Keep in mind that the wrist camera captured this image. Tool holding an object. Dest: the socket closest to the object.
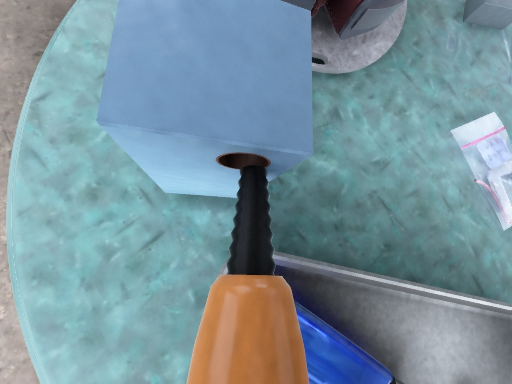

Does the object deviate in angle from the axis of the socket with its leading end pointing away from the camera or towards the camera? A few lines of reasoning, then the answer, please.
If it were straight, the object would be seen about 74° from end-on
It's seen about 61° from end-on
Its tail end leans 74 - 61 = 13° towards the camera, so its leading end points away from the camera
So: Away

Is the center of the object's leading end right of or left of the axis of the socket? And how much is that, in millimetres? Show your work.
Leading end at (253, 170), socket at (243, 162)
Gap along the axis ≈ 1.1 mm
Pushed straight in, it lands at (254, 166)
Its miss has a component of 10.7 px right
Scale that way ≈ 4.23 px/mm
Offset = 10.7 / 4.23 = 2.5 mm
So: Right, 2.5 mm

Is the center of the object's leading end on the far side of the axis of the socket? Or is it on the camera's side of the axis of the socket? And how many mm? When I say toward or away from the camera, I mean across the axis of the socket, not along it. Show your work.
Leading end at (253, 170), socket at (243, 162)
Gap along the axis ≈ 1.1 mm
Pushed straight in, it lands at (254, 166)
Its miss has a component of 3.2 px away from the camera
Scale that way ≈ 1.29 px/mm
Offset = 3.2 / 1.29 = 2.5 mm
So: Far side, 2.5 mm
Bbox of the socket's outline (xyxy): [218, 153, 268, 169]
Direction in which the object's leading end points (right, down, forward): [0.02, -0.92, 0.39]
